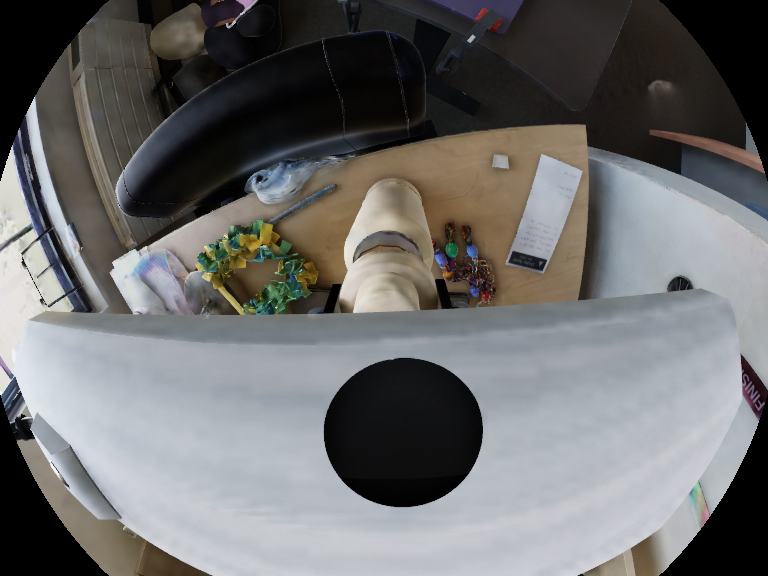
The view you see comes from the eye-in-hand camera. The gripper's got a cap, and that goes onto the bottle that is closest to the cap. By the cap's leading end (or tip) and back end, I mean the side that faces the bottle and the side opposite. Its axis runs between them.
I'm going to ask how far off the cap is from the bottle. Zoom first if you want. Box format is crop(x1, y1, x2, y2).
crop(320, 190, 490, 360)
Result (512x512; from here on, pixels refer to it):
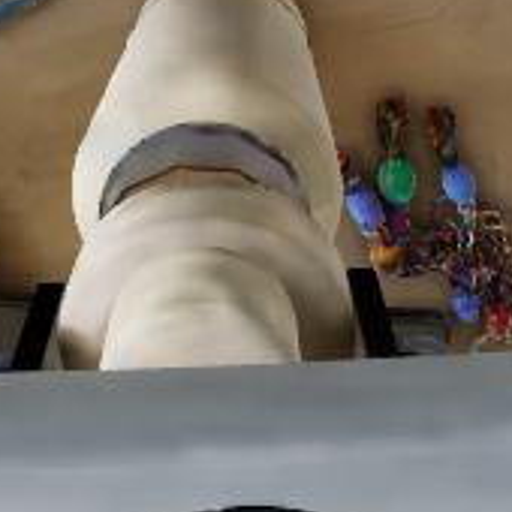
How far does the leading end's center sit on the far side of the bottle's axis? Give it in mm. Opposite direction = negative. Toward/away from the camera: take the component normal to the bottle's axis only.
-7.1
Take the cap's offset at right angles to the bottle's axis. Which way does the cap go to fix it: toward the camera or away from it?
Away from the camera, 7.1 mm.
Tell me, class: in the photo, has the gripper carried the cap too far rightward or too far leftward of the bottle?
It has carried it too far rightward.
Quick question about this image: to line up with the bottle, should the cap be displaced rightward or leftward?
It should be displaced leftward.
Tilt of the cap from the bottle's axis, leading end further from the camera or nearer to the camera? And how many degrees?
1° further
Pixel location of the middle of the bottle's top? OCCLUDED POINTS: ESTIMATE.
[201, 264]
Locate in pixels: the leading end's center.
[209, 302]
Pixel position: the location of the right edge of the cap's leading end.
[346, 312]
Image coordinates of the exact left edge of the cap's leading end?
[71, 292]
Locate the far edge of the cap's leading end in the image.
[200, 407]
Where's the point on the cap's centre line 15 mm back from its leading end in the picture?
[207, 336]
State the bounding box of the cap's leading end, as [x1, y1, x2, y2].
[72, 175, 347, 408]
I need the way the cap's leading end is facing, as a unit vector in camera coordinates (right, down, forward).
[0.04, -0.54, 0.84]
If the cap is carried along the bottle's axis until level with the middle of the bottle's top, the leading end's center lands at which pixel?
[213, 243]
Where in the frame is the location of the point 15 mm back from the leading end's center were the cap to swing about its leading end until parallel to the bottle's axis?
[207, 337]
